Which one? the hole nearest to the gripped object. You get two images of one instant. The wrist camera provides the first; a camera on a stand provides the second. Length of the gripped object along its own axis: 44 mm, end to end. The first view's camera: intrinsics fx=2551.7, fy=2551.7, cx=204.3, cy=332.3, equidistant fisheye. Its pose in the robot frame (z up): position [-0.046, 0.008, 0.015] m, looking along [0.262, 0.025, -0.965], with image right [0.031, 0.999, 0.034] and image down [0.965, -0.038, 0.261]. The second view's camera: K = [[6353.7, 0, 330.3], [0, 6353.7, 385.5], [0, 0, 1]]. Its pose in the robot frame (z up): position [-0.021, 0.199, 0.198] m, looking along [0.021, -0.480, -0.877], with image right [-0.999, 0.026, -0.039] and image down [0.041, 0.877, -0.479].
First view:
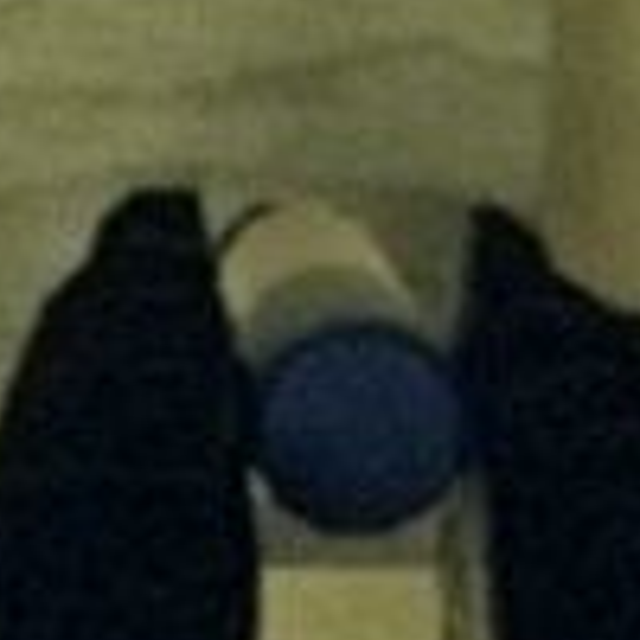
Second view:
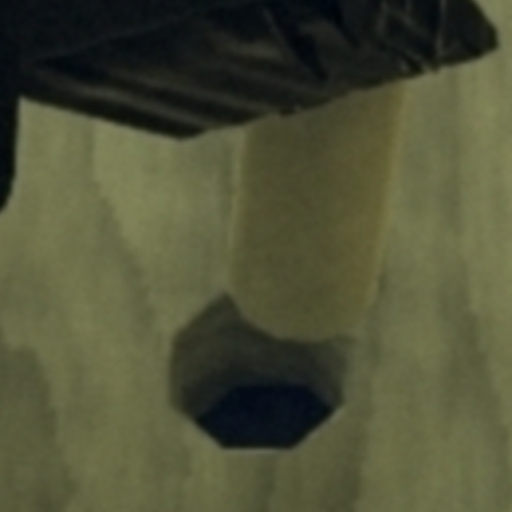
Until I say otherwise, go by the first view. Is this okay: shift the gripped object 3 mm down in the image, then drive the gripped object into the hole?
Not yet. Tilt the gripped object's rear end 7° down in the image, pivoting on its leading end. Then make that move, and slide it straight in.

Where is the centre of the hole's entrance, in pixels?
(291, 287)

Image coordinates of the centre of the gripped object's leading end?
(302, 282)

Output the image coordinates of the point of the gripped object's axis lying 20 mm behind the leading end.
(323, 337)

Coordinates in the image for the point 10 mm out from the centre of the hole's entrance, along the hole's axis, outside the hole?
(303, 330)

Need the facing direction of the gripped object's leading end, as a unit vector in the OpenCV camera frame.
[-0.01, -0.15, 0.99]

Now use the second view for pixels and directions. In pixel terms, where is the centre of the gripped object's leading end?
(301, 278)

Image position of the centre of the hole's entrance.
(260, 369)

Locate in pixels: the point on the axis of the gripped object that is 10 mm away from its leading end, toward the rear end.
(314, 187)

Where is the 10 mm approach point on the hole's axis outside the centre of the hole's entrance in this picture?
(251, 286)

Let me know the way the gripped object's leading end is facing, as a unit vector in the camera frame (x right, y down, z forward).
[-0.08, 0.50, 0.87]

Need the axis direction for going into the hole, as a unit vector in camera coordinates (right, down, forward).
[0.04, 0.48, 0.88]

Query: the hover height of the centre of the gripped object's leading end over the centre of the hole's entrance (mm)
11

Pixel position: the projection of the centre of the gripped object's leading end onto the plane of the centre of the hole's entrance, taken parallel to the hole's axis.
(309, 367)

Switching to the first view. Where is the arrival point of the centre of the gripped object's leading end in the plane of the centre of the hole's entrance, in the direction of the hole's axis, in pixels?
(289, 239)
